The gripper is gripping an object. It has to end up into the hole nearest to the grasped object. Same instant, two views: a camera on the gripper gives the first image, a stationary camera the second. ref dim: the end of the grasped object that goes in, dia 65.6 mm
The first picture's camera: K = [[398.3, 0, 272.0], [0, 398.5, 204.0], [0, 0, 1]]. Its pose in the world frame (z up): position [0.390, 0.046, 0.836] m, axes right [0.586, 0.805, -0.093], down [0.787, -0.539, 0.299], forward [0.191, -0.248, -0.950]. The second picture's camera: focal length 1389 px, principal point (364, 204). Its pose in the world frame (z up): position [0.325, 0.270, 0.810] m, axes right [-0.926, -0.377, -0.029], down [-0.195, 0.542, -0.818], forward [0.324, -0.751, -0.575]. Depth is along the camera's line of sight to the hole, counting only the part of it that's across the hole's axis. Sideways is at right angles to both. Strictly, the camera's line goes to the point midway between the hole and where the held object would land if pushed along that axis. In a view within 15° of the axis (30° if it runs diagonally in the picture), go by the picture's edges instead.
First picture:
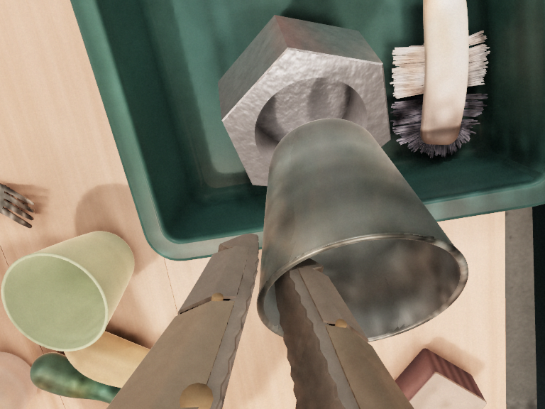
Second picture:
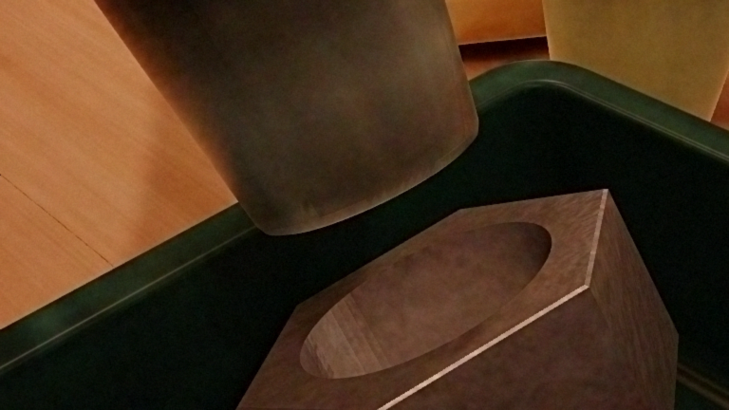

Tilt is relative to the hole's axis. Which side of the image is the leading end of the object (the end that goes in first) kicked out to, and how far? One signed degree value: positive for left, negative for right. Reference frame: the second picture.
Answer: 2°
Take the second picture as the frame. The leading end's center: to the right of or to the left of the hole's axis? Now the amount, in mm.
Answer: 2.0 mm right
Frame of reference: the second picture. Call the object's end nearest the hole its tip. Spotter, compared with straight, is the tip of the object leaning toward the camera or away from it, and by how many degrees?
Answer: Toward the camera, 3°
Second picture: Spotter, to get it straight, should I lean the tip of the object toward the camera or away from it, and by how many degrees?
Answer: Away from the camera, 3°
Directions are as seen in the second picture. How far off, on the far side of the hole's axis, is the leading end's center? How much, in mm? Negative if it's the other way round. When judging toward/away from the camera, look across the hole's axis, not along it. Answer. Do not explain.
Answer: -2.4
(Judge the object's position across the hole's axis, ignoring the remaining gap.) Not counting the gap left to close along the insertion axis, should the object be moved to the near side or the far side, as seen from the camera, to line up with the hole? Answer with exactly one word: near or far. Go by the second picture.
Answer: far
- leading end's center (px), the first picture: (323, 161)
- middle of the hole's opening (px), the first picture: (311, 130)
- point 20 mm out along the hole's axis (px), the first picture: (319, 152)
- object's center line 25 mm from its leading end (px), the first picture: (332, 195)
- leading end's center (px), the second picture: (371, 181)
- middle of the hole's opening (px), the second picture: (423, 296)
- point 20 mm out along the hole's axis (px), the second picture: (384, 224)
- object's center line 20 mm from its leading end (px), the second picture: (333, 103)
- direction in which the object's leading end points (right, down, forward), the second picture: [0.43, 0.88, 0.22]
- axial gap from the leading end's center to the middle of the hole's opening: 31.3 mm
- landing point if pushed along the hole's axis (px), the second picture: (432, 295)
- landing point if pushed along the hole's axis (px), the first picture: (310, 126)
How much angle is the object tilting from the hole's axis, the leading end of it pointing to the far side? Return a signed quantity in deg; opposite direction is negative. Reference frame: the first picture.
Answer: -1
